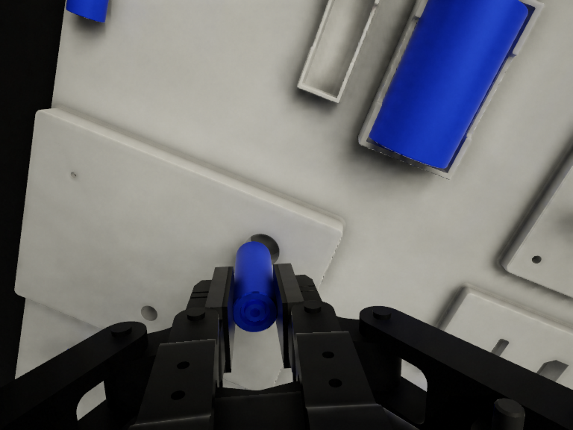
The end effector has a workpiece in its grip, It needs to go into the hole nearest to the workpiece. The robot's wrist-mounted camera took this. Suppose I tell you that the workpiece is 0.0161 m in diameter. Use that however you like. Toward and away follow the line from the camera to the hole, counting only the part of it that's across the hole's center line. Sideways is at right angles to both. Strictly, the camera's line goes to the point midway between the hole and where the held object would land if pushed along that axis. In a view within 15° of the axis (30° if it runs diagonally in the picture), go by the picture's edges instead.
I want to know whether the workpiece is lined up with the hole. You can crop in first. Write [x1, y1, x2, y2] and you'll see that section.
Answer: [170, 210, 320, 360]
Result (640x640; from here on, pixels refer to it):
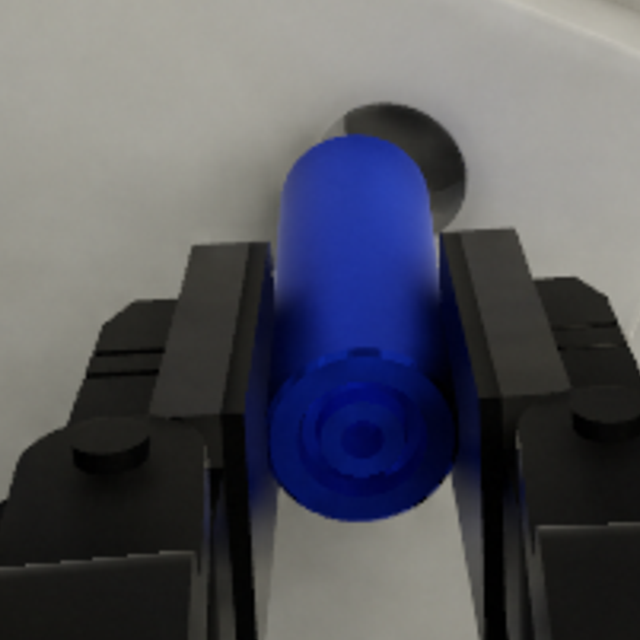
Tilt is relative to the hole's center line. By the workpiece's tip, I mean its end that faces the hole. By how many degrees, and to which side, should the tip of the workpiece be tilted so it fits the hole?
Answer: 11° to the right
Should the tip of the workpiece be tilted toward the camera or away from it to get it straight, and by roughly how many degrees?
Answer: Toward the camera, 8°
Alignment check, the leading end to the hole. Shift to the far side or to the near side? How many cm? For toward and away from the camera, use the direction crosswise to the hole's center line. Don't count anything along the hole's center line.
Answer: Near side, 0.3 cm
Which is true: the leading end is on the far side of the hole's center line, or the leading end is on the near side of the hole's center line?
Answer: Far side
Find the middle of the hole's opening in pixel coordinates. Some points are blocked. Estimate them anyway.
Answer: (390, 175)
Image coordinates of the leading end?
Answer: (354, 202)
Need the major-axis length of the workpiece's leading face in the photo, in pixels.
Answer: 148 px
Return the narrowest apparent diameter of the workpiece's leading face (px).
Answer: 136 px
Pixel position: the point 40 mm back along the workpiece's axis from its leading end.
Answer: (360, 383)
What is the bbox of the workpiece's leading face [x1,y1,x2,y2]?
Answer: [280, 133, 428, 269]
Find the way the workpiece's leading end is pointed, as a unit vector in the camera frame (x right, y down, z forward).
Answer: [-0.09, -0.29, 0.95]
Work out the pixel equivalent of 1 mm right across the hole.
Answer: 9.1
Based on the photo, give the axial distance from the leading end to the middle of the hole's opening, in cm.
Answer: 0.3 cm
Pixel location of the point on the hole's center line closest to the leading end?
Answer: (384, 186)
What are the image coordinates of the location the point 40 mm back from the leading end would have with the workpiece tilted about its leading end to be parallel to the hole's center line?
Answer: (249, 397)
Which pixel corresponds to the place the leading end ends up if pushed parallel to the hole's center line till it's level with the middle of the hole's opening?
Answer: (360, 191)
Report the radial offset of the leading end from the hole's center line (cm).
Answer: 0.4 cm
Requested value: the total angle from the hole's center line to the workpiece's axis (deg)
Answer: 14 degrees
